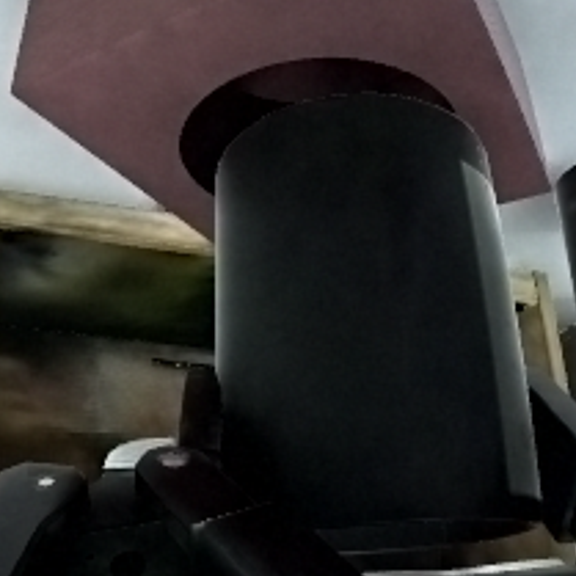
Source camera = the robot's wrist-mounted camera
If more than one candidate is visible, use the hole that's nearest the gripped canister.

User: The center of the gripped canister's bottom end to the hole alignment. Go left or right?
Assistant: left

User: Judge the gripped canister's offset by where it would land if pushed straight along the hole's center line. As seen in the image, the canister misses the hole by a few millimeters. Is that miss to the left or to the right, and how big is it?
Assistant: To the right, 7 mm

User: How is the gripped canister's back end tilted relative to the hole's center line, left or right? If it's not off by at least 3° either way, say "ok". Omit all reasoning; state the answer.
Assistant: ok
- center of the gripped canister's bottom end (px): [351, 170]
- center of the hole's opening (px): [320, 150]
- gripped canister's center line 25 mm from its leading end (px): [360, 268]
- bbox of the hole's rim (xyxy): [179, 57, 460, 218]
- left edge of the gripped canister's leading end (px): [219, 182]
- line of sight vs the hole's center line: 56°
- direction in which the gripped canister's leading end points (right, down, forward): [-0.02, -0.92, 0.39]
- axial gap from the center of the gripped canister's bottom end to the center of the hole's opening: 4 mm
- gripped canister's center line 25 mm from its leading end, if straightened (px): [359, 267]
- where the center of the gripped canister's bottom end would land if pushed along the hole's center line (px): [350, 155]
